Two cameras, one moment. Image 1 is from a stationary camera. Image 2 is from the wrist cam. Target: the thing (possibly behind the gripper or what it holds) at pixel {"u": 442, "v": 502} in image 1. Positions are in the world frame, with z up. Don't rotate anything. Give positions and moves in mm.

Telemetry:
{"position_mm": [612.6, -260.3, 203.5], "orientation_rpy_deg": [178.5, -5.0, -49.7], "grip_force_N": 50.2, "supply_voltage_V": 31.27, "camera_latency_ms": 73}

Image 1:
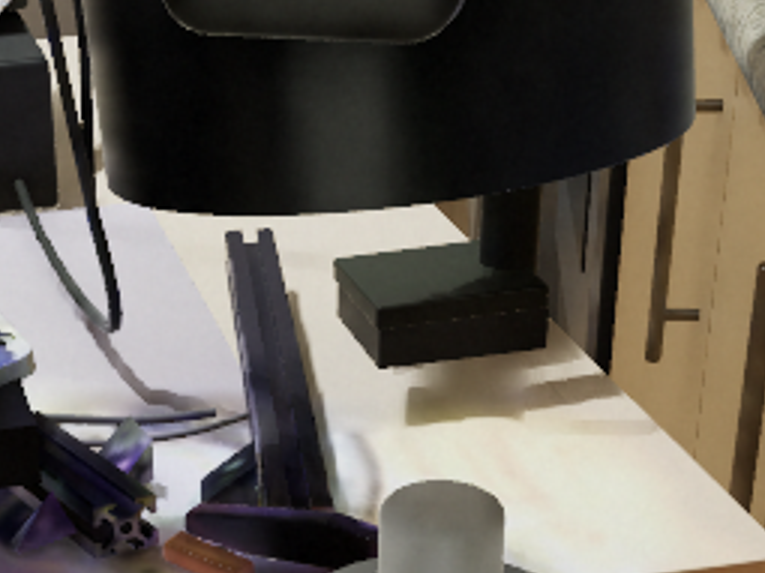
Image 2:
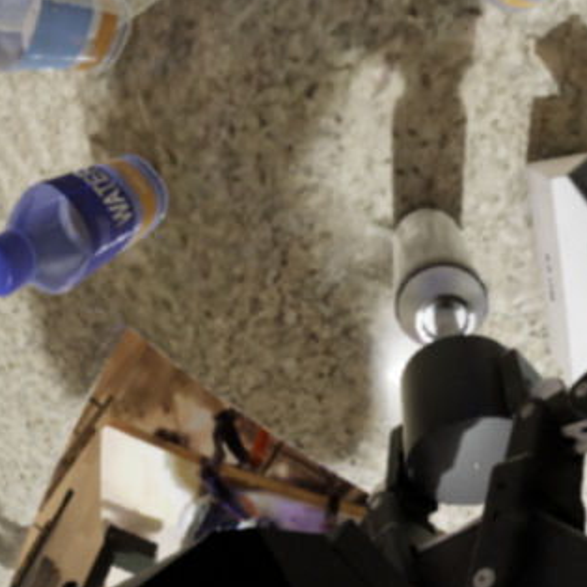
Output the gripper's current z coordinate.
203.5

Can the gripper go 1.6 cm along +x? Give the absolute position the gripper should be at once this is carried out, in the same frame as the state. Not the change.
[628.6, -260.3, 203.5]

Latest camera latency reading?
73 ms
